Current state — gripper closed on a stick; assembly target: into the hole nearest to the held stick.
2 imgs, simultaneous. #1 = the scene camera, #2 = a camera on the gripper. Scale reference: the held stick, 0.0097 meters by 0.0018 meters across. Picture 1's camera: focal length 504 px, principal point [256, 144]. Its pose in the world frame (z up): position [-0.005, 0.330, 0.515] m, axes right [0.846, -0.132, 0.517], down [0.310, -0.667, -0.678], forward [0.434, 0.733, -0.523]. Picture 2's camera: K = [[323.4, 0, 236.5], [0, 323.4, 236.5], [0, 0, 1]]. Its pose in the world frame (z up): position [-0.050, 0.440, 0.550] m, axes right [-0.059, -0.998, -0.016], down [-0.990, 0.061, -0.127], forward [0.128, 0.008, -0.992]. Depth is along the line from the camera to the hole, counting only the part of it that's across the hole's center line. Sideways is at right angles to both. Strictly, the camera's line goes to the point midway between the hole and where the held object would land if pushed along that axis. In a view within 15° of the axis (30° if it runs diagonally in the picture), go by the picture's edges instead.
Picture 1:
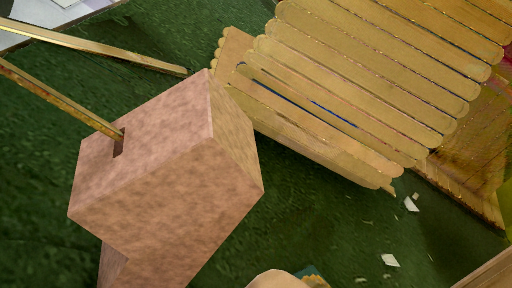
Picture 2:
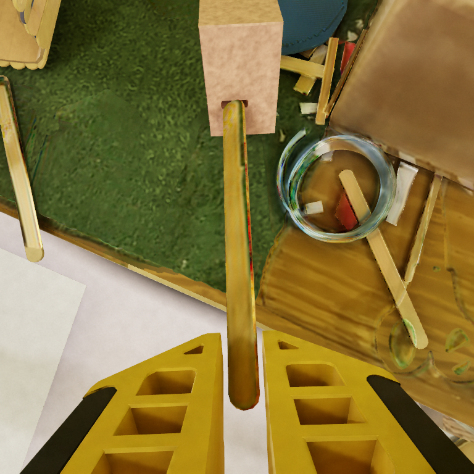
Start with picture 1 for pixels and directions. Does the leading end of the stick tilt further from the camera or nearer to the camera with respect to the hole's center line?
nearer

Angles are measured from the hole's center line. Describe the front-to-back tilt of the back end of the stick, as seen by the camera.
Leaning away from the camera

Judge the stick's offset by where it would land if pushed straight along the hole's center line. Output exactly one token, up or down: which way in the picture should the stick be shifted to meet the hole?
down

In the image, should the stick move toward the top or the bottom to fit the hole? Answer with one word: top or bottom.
bottom

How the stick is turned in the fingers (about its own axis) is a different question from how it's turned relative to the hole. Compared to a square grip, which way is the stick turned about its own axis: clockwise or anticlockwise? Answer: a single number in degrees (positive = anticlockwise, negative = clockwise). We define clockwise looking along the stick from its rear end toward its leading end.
26

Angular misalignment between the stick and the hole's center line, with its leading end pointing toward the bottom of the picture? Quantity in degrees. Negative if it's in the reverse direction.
-10

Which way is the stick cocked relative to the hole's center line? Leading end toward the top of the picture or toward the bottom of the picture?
up

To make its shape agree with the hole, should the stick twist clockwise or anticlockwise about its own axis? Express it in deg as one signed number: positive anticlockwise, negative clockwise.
-27
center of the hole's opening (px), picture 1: [118, 142]
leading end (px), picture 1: [122, 137]
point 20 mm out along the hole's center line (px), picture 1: [65, 95]
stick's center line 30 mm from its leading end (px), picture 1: [21, 77]
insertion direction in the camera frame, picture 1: [0.51, 0.59, 0.63]
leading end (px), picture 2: [233, 101]
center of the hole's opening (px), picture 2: [234, 104]
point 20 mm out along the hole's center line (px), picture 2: [236, 134]
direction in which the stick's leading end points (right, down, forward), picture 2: [-0.03, -0.93, 0.38]
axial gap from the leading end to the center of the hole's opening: 0 mm
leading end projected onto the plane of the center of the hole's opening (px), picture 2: [233, 100]
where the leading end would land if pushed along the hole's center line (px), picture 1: [123, 138]
